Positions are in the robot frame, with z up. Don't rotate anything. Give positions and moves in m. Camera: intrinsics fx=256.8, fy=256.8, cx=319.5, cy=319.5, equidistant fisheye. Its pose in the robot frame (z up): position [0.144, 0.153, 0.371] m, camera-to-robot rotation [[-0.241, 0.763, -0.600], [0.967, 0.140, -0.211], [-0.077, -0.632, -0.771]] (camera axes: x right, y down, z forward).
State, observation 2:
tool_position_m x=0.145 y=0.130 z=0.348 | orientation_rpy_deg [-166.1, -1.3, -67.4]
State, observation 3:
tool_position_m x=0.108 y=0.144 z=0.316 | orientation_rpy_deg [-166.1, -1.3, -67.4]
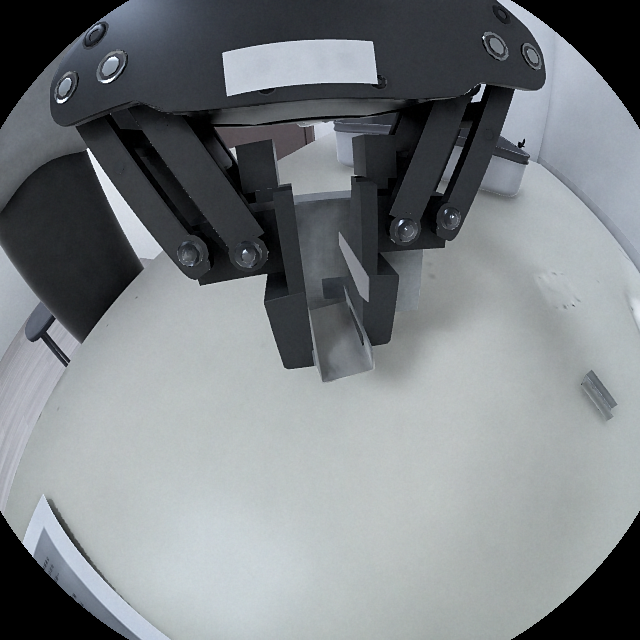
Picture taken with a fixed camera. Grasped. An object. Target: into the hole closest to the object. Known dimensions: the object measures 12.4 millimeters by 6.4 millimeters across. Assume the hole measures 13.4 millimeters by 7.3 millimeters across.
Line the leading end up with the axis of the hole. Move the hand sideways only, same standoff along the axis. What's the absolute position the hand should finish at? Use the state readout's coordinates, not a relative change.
x=0.106 y=0.150 z=0.316
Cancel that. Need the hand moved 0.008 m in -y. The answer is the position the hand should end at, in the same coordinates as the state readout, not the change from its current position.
x=0.108 y=0.136 z=0.316
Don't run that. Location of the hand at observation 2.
x=0.145 y=0.130 z=0.348
